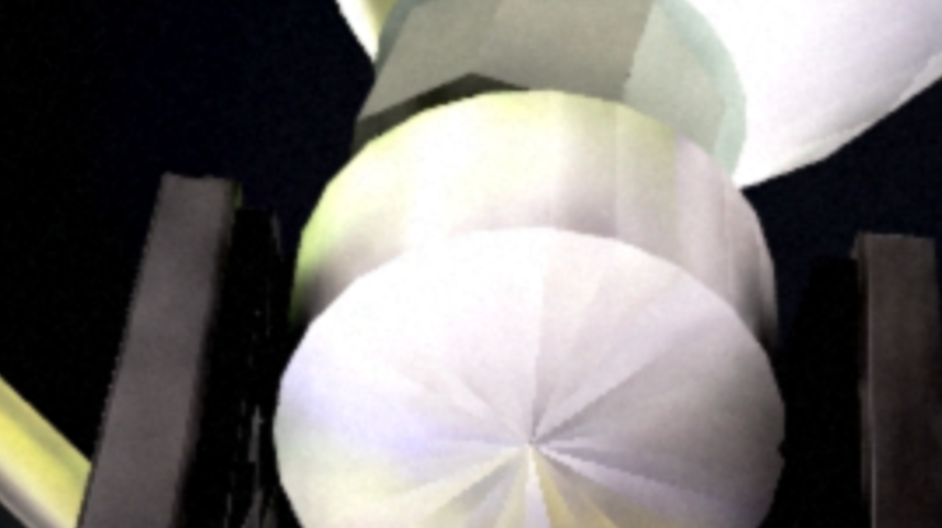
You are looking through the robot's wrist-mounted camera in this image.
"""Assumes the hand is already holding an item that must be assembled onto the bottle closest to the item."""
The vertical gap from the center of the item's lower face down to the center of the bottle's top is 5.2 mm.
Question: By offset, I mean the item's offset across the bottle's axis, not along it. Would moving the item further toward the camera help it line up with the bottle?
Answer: No

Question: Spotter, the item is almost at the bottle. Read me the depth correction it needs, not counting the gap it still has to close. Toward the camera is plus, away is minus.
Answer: -1.3 mm

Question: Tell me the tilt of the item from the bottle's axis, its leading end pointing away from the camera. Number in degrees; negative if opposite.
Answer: 12

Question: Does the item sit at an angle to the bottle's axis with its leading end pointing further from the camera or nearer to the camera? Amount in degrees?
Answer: further, 12°

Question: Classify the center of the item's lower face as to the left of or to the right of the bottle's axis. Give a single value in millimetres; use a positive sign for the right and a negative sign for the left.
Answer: 2.6

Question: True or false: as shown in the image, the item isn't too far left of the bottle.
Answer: True

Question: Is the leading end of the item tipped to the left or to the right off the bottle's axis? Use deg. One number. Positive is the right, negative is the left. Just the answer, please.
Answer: -10

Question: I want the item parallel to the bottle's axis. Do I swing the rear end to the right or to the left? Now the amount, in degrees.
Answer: left, 10°

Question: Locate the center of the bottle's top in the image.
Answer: x=509, y=225

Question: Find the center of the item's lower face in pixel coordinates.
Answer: x=534, y=279

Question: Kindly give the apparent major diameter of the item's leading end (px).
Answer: 457 px

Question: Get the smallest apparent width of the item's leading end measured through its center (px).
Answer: 381 px

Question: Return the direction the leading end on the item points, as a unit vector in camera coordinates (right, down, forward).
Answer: [0.00, -0.47, 0.88]

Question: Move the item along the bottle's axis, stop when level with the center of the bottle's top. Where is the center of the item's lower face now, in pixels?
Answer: x=553, y=226

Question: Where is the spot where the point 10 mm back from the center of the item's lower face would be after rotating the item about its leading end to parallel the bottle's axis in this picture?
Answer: x=494, y=393
